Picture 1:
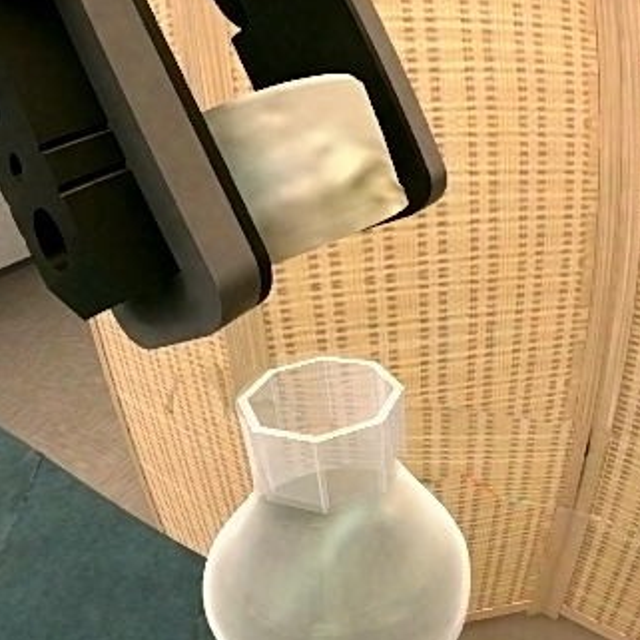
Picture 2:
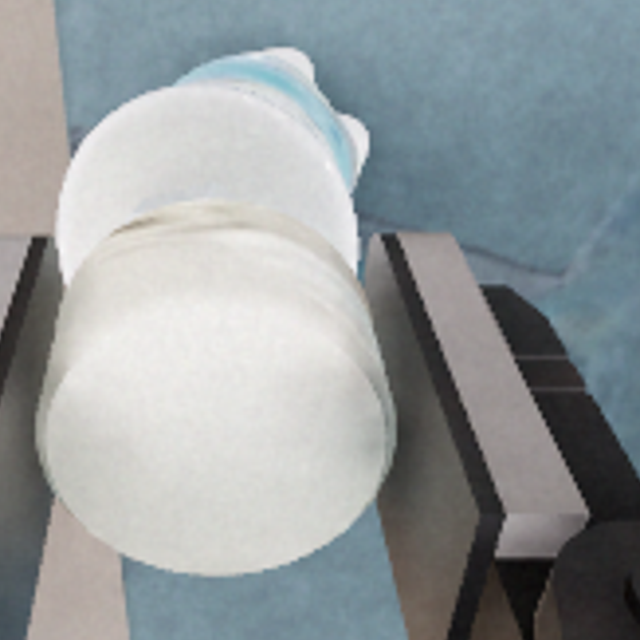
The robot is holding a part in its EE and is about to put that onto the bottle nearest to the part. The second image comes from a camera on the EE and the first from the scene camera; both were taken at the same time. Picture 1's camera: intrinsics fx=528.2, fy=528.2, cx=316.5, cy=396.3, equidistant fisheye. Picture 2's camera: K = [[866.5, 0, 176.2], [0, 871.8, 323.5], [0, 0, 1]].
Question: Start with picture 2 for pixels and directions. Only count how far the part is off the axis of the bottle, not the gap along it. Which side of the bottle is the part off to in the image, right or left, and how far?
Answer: Right, 4.0 mm

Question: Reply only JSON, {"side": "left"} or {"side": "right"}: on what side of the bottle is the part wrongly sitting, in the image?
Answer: {"side": "right"}

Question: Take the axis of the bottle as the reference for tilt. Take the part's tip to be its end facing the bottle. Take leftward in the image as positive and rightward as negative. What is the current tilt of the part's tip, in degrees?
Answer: 7°

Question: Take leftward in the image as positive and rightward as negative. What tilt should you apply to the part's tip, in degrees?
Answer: -7°

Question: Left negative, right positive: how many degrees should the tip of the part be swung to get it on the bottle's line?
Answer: 7°

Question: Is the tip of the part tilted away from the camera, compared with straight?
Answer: No

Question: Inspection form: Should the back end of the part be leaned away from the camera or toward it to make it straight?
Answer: The back end should be leaned 12° toward the camera.

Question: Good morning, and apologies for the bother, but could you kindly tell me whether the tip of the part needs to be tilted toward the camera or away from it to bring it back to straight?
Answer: Away

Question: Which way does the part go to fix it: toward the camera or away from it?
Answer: Away from the camera, 3.5 mm.

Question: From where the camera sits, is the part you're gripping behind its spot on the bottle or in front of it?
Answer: In front
